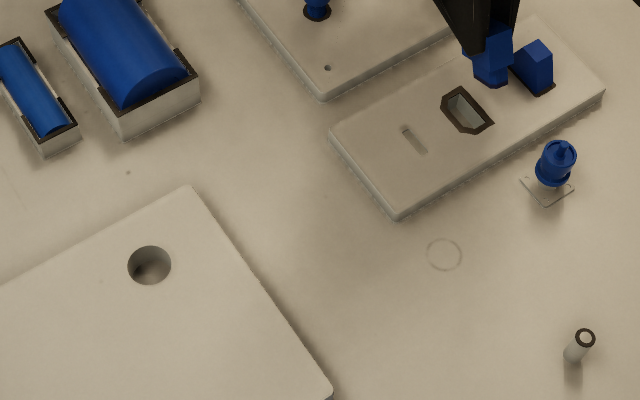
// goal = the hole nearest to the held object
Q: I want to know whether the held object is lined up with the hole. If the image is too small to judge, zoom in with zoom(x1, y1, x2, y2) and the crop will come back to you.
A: zoom(410, 30, 570, 190)
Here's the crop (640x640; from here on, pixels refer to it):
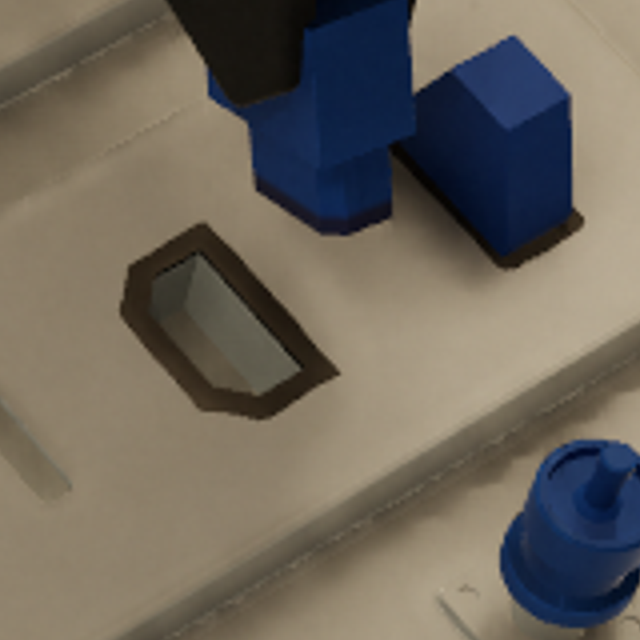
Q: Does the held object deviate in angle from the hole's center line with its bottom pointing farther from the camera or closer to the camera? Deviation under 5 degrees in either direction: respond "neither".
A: closer
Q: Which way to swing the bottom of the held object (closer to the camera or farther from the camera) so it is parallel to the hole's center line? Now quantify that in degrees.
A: 21.1 degrees farther
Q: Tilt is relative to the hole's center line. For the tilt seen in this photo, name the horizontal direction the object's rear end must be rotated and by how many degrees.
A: Right, 18.9°
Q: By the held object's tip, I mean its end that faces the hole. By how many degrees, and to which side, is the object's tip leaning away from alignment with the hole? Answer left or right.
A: 18.9 degrees, right
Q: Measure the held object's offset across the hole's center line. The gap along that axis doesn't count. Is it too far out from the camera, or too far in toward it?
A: Too far out from the camera, 10.8 mm.
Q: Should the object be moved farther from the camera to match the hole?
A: No
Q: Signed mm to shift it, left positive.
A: 6.2 mm
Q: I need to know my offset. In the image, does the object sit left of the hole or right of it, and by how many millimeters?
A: Right of it, 6.2 mm
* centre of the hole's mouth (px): (217, 328)
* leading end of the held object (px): (318, 200)
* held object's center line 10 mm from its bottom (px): (311, 117)
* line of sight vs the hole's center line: 34.9 degrees
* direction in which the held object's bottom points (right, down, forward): [0.17, 0.80, 0.58]
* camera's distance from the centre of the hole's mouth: 44.2 cm
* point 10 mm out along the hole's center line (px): (232, 276)
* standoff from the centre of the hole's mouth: 12.6 mm
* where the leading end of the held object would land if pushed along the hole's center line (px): (296, 267)
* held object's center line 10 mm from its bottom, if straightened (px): (336, 144)
